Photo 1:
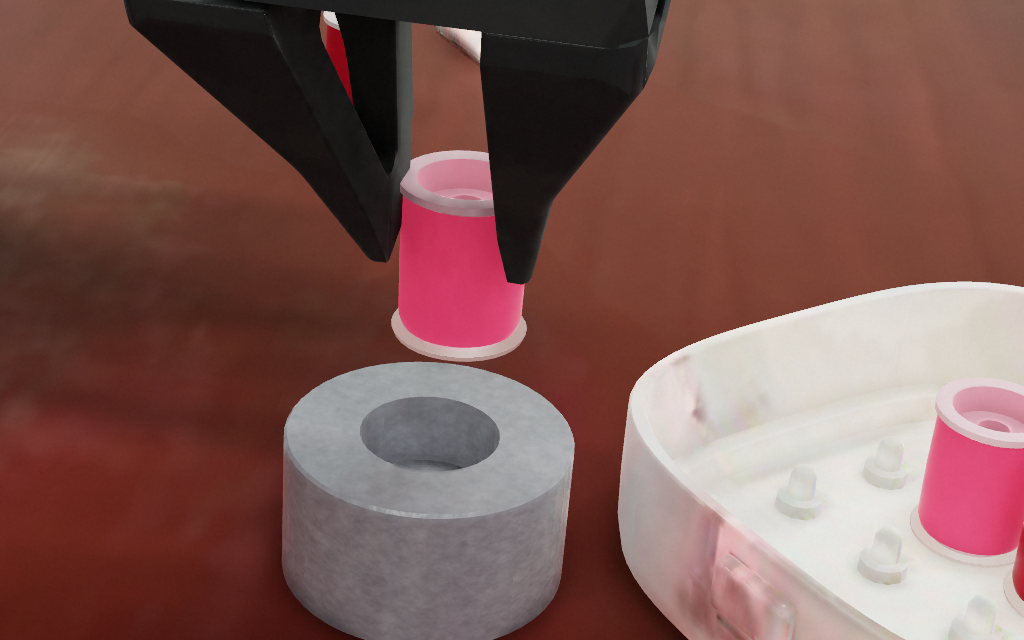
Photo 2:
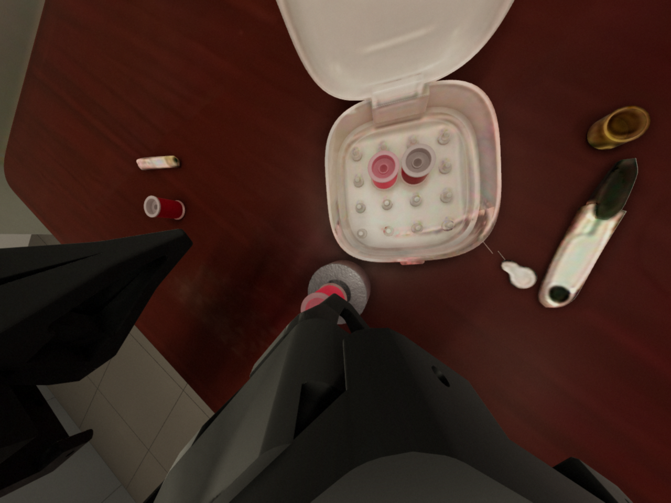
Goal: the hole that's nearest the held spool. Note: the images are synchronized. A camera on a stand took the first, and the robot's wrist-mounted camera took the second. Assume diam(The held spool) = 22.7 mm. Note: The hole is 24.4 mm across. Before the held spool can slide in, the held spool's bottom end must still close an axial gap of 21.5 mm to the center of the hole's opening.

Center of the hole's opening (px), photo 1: (430, 432)
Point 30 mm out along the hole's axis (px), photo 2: (324, 305)
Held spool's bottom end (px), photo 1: (458, 328)
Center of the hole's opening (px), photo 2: (336, 294)
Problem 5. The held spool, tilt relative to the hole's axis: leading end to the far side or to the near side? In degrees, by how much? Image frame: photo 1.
0°
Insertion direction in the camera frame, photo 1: [-0.07, 0.88, 0.47]
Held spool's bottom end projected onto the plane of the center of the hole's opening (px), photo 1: (451, 437)
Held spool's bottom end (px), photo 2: (331, 298)
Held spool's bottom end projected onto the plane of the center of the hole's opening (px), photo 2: (339, 291)
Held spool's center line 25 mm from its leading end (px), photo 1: (467, 193)
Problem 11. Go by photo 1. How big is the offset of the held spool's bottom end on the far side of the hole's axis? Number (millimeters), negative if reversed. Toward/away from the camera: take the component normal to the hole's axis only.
-1
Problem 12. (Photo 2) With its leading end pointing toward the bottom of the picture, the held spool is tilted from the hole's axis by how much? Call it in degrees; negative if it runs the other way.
0
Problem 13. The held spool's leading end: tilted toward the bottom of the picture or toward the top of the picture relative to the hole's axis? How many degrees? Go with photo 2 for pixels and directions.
0°
